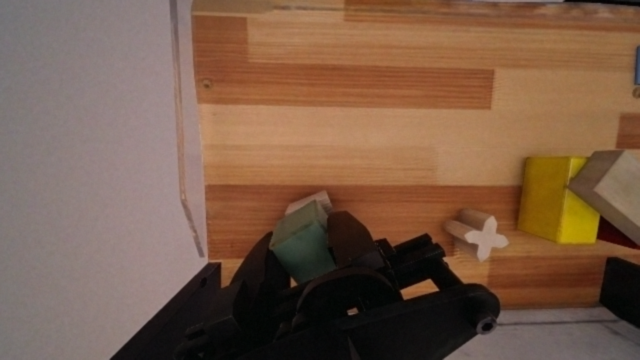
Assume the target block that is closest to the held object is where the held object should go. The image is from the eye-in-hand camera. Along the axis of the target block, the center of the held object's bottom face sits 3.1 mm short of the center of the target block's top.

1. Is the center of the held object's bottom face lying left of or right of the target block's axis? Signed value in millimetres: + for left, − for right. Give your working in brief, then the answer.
Leading end at [309, 228], target block at [314, 225]
Gap along the axis ≈ 3.1 mm
Pushed straight on, it lands at [309, 226]
Its miss has a component of 5.5 px left
Scale that way ≈ 1.55 px/mm
Offset = 5.5 / 1.55 = 3.5 mm
Answer: 3.5
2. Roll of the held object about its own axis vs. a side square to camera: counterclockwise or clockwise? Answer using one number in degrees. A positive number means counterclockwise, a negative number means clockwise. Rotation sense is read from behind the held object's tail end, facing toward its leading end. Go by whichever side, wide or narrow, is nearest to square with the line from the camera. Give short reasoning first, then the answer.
Across its leading end, its midline runs from [289, 239] to [328, 216]
Square to the camera, that would run from [285, 228] to [331, 228]
So it's rolled about 33° counterclockwise
Answer: 33
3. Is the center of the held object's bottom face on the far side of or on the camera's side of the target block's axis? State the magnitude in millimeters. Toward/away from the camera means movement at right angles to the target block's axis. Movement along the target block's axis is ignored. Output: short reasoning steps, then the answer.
Leading end at [309, 228], target block at [314, 225]
Gap along the axis ≈ 3.1 mm
Pushed straight on, it lands at [309, 226]
Its miss has a component of 1.0 px away from the camera
Scale that way ≈ 1.51 px/mm
Offset = 1.0 / 1.51 = 0.7 mm
Answer: Far side, 0.7 mm
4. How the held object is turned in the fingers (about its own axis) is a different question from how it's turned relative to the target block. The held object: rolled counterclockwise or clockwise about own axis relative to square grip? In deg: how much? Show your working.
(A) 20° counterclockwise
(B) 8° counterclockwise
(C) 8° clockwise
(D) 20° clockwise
Across its leading end, its midline runs from [289, 239] to [328, 216]
Square in the fingers, that would run from [288, 237] to [330, 219]
So it's rolled about 8° counterclockwise
Answer: B
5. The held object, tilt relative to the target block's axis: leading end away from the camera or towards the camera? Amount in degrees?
Towards, 9°
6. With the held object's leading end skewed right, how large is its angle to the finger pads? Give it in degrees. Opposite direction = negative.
0
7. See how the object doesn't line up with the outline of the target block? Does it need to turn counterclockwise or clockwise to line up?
clockwise
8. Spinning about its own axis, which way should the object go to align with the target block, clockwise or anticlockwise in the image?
It should go clockwise.
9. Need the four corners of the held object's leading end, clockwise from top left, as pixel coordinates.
[276, 221], [315, 197], [340, 234], [302, 256]
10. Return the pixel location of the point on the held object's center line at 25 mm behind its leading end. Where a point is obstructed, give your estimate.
[308, 251]
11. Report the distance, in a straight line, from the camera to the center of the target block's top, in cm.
13.4 cm
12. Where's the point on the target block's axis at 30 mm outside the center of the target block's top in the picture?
[315, 244]
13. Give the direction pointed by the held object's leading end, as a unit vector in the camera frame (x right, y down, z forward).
[-0.05, -0.24, 0.97]
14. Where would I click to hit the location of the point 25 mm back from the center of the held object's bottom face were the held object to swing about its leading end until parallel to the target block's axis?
[308, 244]
